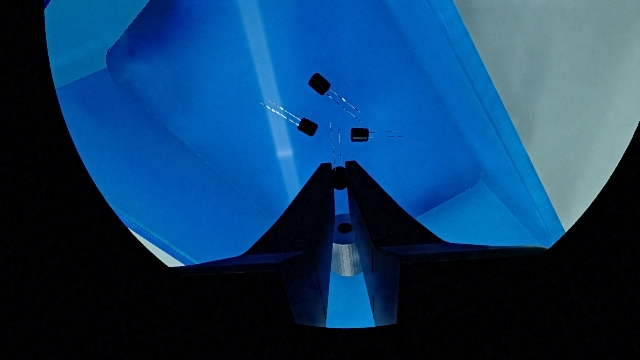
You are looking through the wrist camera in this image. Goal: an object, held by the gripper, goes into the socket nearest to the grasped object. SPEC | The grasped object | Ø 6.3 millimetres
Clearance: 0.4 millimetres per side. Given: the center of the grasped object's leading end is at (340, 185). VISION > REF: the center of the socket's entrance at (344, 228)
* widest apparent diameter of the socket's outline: 16 px
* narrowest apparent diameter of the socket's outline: 11 px
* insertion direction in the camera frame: [0.13, 0.83, 0.54]

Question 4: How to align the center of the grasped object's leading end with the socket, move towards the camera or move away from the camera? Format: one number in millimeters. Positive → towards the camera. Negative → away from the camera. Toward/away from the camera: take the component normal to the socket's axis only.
-2
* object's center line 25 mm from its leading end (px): (335, 131)

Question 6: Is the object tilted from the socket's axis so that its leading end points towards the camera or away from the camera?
away
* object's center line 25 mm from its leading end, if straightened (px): (334, 129)
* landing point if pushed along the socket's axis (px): (345, 231)
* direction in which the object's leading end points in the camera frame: [0.12, 0.79, 0.60]
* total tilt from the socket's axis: 4°
